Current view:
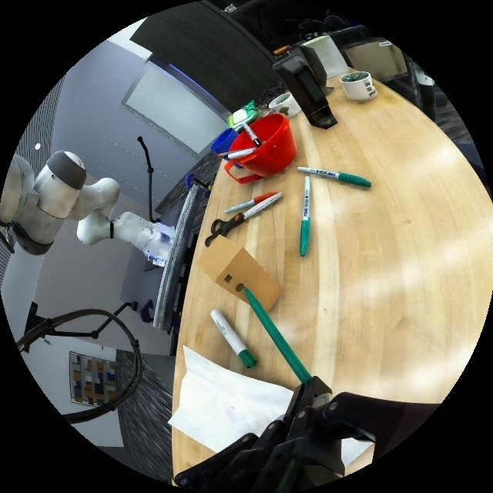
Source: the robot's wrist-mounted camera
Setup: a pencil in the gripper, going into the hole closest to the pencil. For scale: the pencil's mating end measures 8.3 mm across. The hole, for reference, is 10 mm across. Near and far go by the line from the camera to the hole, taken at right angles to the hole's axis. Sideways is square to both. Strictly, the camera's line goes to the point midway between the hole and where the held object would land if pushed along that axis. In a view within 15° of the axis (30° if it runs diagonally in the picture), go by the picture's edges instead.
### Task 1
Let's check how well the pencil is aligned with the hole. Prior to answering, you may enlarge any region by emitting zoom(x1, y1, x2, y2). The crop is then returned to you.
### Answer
zoom(210, 240, 310, 340)
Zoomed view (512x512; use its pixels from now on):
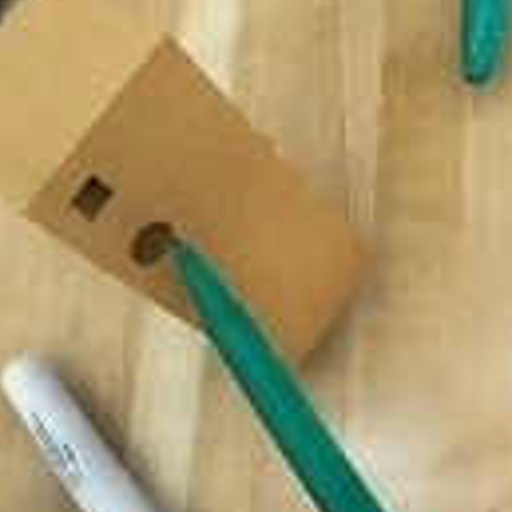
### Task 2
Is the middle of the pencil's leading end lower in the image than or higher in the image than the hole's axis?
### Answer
Higher
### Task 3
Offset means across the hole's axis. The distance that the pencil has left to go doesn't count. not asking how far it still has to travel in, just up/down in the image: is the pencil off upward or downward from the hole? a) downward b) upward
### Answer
b
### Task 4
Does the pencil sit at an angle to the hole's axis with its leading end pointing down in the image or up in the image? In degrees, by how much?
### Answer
Up, 16°
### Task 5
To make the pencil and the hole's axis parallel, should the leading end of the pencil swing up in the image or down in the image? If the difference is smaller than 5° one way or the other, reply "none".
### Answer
Down
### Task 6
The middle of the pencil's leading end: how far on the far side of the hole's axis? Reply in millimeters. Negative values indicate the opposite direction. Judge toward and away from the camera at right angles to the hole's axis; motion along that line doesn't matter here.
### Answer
0.7
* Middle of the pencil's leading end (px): (173, 238)
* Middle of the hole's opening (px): (152, 243)
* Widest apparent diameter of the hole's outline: 51 px
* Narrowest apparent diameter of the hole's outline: 34 px
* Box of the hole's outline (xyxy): [130, 221, 172, 265]
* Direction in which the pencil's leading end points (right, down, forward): [-0.43, -0.51, 0.74]
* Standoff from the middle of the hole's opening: 2.8 mm
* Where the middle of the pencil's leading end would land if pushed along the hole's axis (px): (165, 231)
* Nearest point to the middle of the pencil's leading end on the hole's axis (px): (160, 250)
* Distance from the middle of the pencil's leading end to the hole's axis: 3.5 mm
